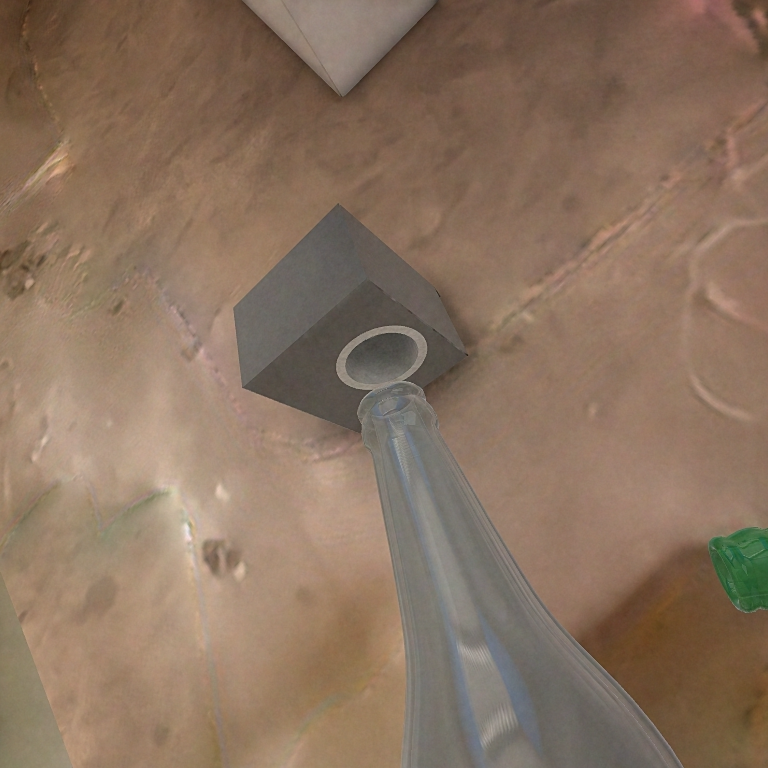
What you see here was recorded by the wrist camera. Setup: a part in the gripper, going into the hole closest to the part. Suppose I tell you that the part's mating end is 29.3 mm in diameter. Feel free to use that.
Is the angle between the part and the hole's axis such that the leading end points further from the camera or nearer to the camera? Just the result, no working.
nearer

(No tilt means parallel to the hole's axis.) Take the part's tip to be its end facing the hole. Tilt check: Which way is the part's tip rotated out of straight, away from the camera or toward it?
The tip is rotated 3° toward the camera.

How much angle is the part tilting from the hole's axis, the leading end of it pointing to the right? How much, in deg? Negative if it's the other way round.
-1

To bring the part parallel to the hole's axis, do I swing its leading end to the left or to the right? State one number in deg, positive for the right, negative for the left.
+1

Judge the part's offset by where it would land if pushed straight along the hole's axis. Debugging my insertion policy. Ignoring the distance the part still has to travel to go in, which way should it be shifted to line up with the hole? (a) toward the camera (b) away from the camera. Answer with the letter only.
b

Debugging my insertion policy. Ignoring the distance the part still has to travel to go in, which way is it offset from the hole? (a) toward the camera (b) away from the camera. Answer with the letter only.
a

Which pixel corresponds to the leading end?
x=389, y=400

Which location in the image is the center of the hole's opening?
x=382, y=359

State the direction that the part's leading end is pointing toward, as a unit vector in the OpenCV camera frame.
[-0.29, -0.78, 0.55]

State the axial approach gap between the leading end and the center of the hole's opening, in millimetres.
35 mm

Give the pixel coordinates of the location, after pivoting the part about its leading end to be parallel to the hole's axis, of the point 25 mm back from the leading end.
x=408, y=455

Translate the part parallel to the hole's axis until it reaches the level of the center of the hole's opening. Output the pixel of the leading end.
x=367, y=337

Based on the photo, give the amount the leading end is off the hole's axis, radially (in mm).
18 mm
